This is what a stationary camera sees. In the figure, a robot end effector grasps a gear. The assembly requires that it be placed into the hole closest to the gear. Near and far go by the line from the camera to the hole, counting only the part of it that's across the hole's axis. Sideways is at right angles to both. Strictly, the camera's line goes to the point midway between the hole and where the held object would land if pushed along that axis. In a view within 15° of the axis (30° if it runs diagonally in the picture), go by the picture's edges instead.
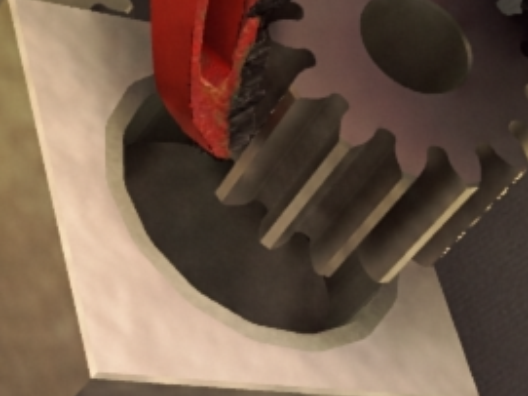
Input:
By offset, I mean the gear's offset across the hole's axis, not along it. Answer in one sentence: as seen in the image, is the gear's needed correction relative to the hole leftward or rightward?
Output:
Its needed correction is leftward.
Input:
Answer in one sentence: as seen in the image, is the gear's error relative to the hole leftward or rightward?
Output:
Its error is rightward.
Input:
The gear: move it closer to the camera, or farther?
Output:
Closer
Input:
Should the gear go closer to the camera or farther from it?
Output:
Closer
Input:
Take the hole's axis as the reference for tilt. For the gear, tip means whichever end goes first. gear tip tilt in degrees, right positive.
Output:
3
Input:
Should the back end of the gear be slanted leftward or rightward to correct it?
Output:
It should be slanted rightward.
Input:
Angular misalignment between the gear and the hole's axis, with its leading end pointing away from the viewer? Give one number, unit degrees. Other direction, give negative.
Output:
10
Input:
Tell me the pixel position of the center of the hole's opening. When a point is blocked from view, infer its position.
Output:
[257, 202]
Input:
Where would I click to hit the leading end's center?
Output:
[332, 148]
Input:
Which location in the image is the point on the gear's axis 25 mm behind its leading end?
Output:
[415, 43]
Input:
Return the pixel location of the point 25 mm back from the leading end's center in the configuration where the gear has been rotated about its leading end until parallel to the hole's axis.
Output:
[438, 34]
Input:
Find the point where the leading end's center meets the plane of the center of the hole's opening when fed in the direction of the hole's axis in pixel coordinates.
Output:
[276, 209]
